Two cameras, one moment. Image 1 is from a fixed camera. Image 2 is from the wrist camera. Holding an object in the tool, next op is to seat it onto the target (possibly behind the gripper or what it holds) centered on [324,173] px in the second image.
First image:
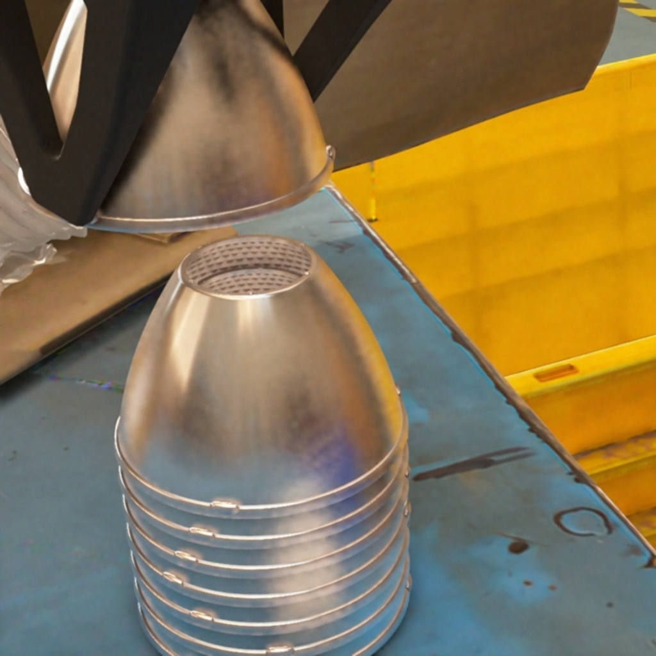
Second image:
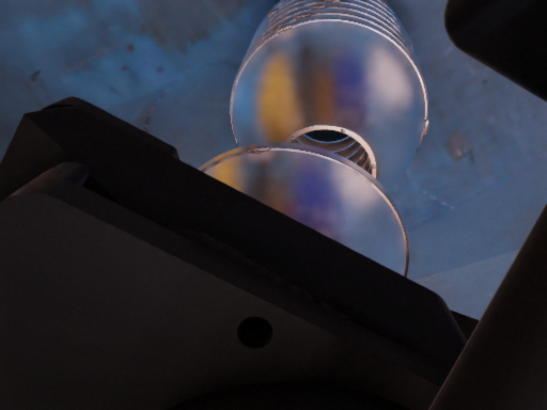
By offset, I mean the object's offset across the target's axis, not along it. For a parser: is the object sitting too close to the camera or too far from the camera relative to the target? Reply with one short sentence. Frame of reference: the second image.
It is too far from the camera.

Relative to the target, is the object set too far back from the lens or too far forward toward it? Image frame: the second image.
Too far back from the lens, 17.8 mm.

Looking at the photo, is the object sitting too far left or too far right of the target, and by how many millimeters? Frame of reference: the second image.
Too far left, 9.2 mm

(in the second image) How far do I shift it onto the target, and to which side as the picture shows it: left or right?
9.2 mm to the right

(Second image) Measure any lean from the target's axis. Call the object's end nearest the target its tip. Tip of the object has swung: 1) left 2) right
2

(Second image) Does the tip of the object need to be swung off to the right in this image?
No.
